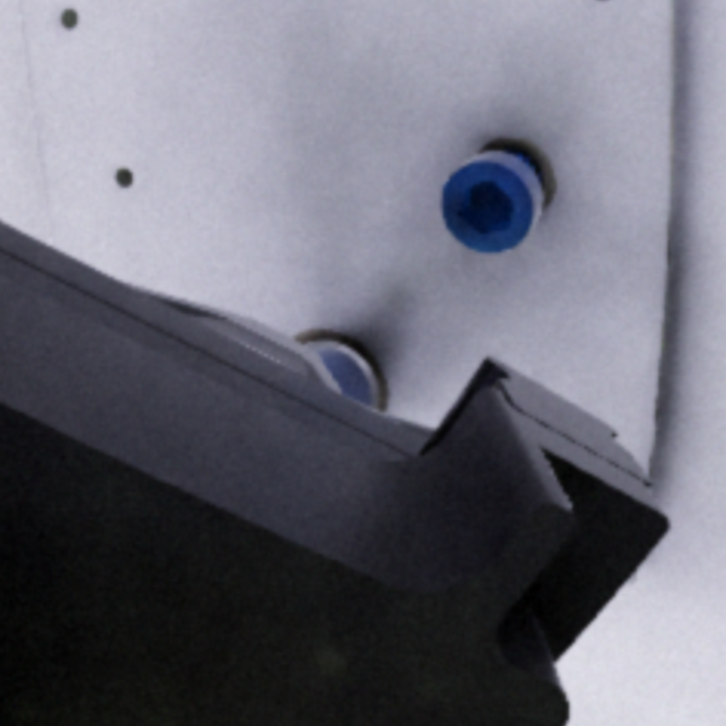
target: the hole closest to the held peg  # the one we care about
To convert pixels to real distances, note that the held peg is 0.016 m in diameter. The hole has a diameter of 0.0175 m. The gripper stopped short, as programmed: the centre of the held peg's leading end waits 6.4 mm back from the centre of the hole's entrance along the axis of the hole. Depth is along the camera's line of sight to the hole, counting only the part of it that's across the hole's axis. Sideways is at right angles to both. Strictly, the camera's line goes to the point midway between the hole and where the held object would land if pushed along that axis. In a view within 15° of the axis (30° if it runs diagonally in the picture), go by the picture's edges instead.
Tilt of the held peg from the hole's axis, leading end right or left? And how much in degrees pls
14° right
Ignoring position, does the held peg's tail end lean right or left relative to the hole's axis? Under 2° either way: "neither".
left
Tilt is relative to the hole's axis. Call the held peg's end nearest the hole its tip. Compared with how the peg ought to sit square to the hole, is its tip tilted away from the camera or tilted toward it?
Away from the camera
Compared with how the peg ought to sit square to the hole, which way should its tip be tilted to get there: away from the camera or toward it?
Toward it
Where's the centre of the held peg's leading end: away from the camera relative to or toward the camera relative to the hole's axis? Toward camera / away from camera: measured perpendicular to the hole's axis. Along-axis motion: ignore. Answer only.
toward
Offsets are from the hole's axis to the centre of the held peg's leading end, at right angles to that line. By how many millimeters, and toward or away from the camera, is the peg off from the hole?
2.7 mm toward the camera.
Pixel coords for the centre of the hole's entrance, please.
[330, 388]
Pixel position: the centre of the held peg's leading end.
[327, 395]
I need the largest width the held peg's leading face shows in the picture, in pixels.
96
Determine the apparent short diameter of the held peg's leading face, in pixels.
87
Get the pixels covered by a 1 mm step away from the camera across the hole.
4.9
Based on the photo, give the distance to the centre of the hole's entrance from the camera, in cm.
16.6 cm
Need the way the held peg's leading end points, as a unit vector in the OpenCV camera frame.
[0.48, -0.11, 0.87]
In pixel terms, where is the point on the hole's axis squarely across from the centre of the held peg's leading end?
[316, 403]
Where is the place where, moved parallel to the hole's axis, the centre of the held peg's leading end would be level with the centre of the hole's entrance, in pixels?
[341, 380]
